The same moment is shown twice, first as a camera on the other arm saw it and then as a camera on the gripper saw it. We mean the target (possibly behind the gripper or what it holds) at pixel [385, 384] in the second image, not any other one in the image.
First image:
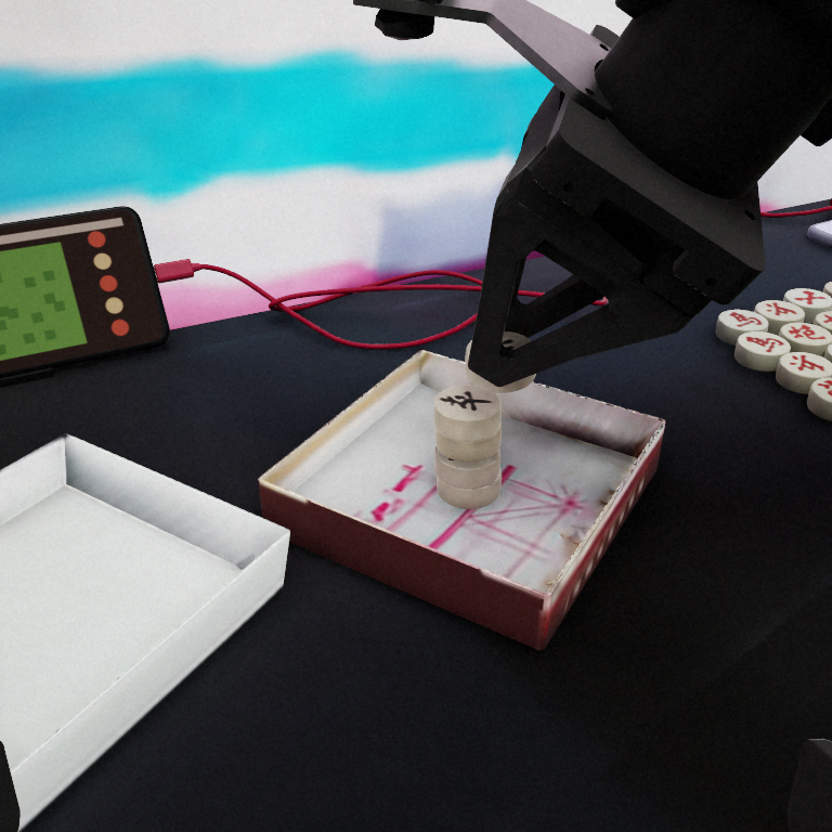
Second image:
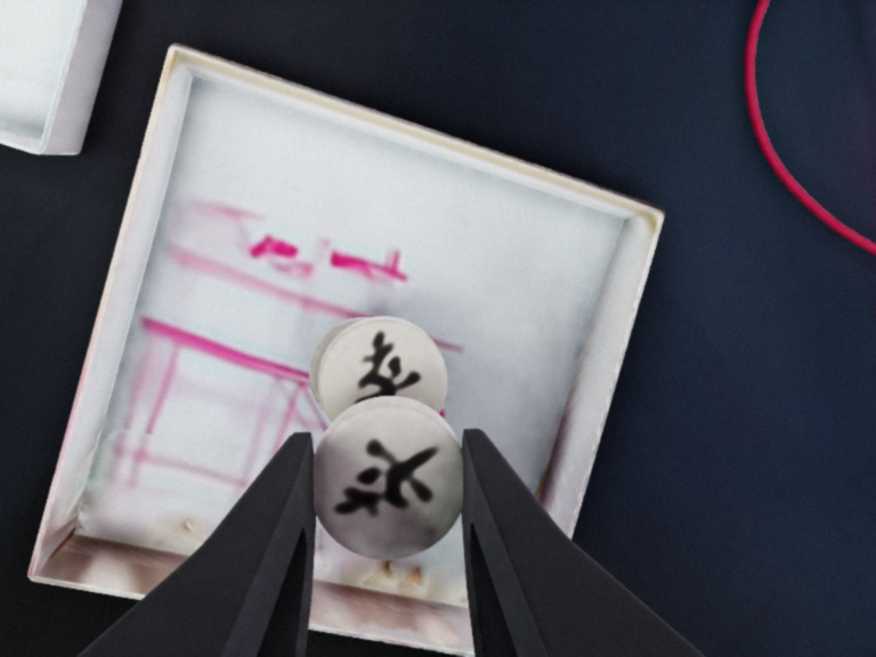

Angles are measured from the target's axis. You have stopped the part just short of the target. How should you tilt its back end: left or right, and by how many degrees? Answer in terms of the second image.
Right, 7°

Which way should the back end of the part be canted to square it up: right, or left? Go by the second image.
It should be canted right.

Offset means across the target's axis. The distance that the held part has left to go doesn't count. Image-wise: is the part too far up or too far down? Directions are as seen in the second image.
Too far down

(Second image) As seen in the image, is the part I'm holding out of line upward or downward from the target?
downward

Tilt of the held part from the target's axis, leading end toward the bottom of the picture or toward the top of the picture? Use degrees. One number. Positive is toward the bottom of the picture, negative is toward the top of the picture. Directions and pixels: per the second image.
0
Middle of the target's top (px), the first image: (467, 401)
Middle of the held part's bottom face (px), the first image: (500, 372)
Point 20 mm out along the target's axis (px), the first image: (469, 356)
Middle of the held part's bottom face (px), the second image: (389, 466)
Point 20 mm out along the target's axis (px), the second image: (396, 403)
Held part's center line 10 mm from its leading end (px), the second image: (389, 483)
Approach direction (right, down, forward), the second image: [-0.18, -0.07, 0.98]
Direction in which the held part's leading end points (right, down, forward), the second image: [-0.07, -0.07, 1.00]
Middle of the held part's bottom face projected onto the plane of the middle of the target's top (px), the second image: (381, 445)
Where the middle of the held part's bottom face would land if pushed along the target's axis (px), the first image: (498, 406)

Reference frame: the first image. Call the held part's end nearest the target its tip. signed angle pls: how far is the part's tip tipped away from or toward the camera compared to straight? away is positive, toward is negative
+7°

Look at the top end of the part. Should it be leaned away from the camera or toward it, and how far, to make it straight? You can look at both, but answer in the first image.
Away from the camera, 7 degrees
